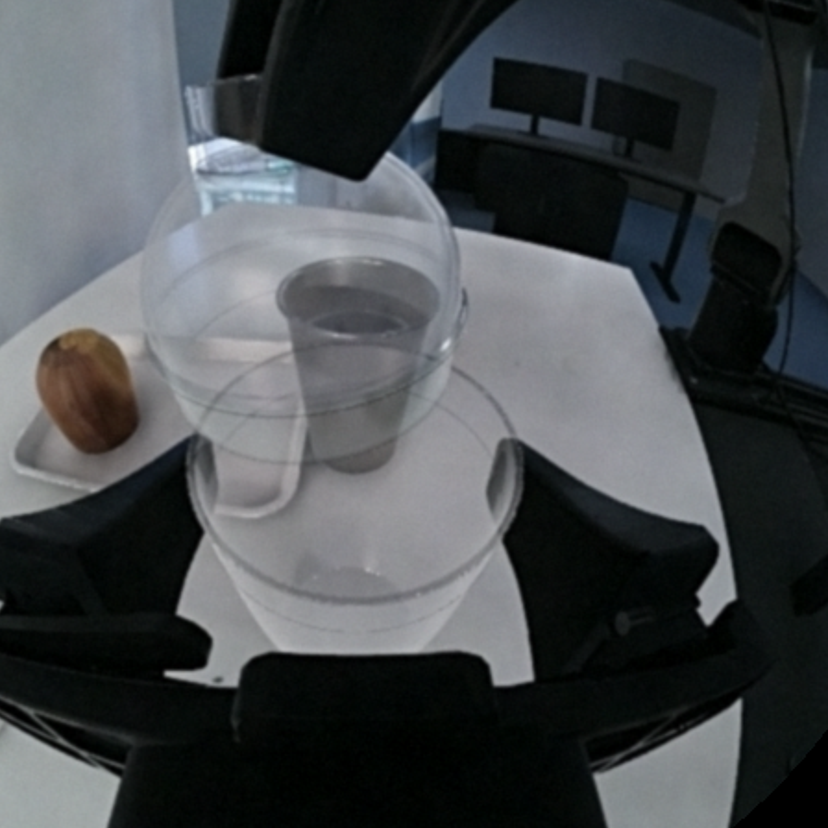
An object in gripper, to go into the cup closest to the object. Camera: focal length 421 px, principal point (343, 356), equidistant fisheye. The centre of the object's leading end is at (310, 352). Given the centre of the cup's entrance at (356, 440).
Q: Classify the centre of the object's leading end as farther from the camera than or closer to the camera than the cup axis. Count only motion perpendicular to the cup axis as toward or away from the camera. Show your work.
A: Leading end at (310, 352), cup at (356, 440)
Gap along the axis ≈ 6.7 mm
Pushed straight in, it lands at (311, 369)
Its miss has a component of 71.5 px farther from the camera
Scale that way ≈ 2.5 px/mm
Offset = 71.5 / 2.5 = 28.6 mm
So: Farther
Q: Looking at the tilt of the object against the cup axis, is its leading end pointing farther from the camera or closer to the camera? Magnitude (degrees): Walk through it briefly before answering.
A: Leading end at (310, 352)
50 mm back along its center line: (288, 182)
If it were straight, that would be at (302, 180)
The difference has a component of 0.9 px closer to the camera
At about 1.02 px/mm, that's 0.9 / 1.02 = 0.9 mm
Its top leans asin(0.9 / 50) = 1° that way, so its leading end points farther from the camera
So: Farther, 1°
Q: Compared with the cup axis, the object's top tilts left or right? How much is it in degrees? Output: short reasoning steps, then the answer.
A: Leading end at (310, 352)
50 mm back along its center line: (288, 182)
If it were straight, that would be at (302, 180)
The difference has a component of 14.0 px left
At about 4.28 px/mm, that's 14.0 / 4.28 = 3.3 mm
Its top leans asin(3.3 / 50) = 4° that way, so its leading end points right
So: Left, 4°
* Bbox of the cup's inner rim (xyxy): [193, 344, 516, 597]
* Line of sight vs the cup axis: 41°
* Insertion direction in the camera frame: [0.00, 0.79, 0.61]
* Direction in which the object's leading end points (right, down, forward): [0.06, 0.78, 0.62]
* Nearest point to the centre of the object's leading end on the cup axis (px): (356, 422)
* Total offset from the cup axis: 31.0 mm
